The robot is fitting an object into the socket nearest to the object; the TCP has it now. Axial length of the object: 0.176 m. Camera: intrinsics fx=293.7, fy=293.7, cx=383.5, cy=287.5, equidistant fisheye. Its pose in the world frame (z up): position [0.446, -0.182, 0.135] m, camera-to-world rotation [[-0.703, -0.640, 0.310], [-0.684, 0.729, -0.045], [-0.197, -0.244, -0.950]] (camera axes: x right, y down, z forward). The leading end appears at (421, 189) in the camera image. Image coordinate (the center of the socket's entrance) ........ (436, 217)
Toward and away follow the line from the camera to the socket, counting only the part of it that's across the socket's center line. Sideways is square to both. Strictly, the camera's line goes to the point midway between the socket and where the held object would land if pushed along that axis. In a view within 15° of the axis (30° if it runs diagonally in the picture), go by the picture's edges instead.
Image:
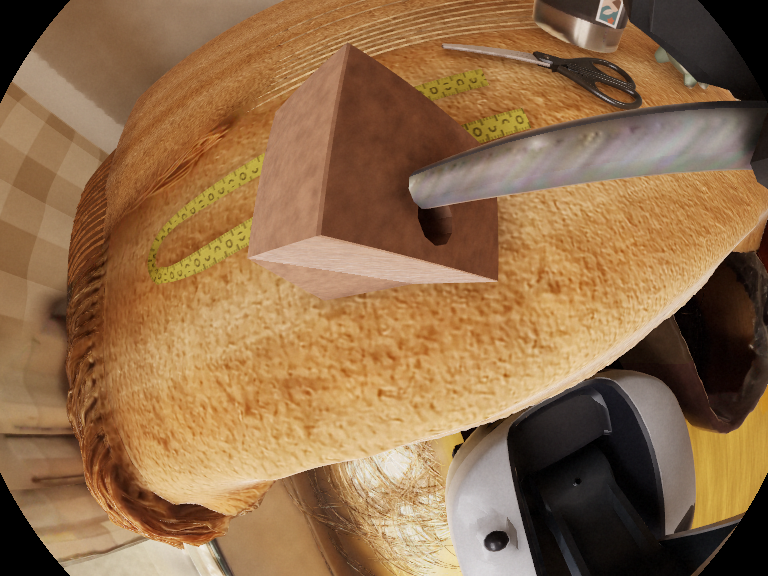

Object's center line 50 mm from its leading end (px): (640, 143)
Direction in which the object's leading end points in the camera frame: [-0.69, 0.02, 0.72]
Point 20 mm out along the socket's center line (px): (502, 205)
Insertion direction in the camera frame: [-0.69, 0.01, 0.72]
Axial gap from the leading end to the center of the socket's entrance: 4.2 mm
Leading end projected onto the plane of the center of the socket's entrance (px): (408, 193)

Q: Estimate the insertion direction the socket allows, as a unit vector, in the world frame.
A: [0.70, 0.45, -0.55]

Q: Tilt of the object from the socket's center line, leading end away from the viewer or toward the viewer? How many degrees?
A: 0°

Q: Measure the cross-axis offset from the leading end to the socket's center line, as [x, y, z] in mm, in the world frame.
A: [-6.0, -3.1, -10.2]

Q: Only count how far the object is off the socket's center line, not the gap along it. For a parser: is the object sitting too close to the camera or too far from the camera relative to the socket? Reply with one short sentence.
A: It is too close to the camera.

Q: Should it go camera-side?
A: No.

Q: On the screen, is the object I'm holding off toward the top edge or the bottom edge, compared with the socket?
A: top

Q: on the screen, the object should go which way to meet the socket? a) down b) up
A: a
